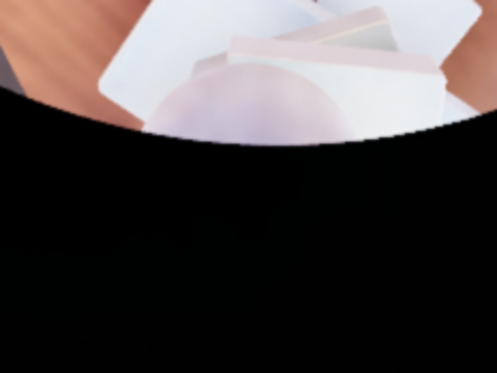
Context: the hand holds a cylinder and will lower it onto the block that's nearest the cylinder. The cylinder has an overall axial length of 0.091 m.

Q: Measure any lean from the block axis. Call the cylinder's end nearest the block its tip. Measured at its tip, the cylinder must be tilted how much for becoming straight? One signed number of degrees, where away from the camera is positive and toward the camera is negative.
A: -5.0°
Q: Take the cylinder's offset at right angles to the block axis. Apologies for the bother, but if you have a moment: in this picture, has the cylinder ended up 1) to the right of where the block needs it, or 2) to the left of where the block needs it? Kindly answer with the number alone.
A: 2
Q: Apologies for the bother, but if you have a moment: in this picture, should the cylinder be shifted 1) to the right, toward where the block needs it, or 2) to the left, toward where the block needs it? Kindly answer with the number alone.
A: 1
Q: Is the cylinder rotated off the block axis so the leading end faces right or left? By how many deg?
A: Left, 0.8 degrees
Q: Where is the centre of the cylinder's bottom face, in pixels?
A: (247,177)
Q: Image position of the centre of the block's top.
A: (325,173)
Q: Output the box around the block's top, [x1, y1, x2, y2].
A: [204, 51, 448, 292]
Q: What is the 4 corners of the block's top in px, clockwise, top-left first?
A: (226,51), (448,74), (421,292), (204,271)
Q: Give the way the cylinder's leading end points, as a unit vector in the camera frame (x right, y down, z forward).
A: [-0.03, -0.04, 1.00]
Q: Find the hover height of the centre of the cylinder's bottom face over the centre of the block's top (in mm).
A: 3 mm
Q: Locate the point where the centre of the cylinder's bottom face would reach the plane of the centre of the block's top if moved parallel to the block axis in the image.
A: (248,171)
